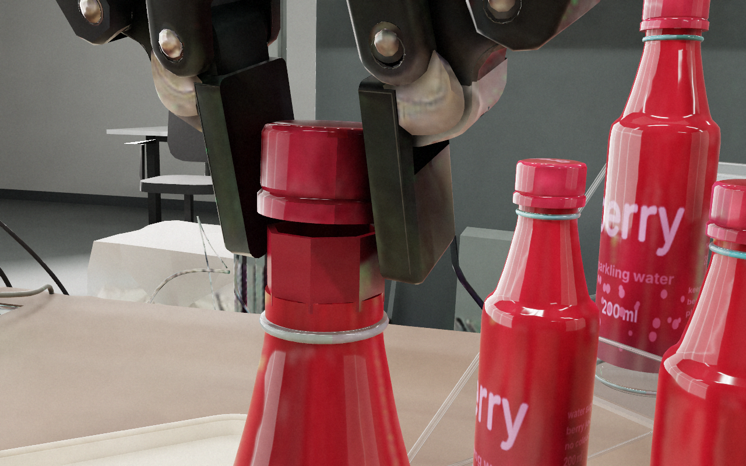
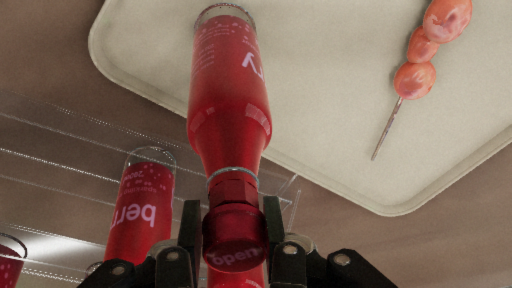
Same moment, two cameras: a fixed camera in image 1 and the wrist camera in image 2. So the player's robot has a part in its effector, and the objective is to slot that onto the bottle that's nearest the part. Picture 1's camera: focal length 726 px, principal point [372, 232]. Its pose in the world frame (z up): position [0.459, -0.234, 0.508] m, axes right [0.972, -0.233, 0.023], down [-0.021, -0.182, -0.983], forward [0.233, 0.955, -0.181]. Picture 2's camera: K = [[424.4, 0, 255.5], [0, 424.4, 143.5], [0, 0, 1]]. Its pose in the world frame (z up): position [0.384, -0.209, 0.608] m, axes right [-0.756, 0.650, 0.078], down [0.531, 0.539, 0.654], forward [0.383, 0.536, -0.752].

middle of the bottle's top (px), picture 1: [325, 227]
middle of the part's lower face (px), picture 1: [330, 212]
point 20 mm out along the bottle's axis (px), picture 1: [326, 126]
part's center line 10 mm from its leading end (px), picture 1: [332, 162]
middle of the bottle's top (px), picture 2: [234, 216]
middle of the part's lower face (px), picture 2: [234, 224]
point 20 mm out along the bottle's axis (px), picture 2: [235, 253]
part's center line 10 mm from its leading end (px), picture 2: [234, 242]
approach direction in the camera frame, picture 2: [-0.08, -0.65, 0.75]
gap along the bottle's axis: 3 mm
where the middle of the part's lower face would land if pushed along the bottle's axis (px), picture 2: [234, 219]
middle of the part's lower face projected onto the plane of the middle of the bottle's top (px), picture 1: [330, 226]
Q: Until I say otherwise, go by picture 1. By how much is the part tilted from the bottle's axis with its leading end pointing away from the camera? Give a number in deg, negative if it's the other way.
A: 0
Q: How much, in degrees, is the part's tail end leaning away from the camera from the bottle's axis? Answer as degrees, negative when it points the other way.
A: 0
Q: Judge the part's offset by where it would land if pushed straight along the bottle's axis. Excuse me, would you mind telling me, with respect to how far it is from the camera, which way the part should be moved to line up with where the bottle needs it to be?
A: Nearer the camera
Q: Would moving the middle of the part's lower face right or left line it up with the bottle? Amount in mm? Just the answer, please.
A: 1 mm left
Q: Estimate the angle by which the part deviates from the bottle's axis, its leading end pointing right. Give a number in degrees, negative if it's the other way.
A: -1
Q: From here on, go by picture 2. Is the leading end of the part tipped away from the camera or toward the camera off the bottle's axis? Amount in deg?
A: 1° toward
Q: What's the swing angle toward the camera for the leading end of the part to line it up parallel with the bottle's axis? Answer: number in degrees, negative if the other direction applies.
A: -1
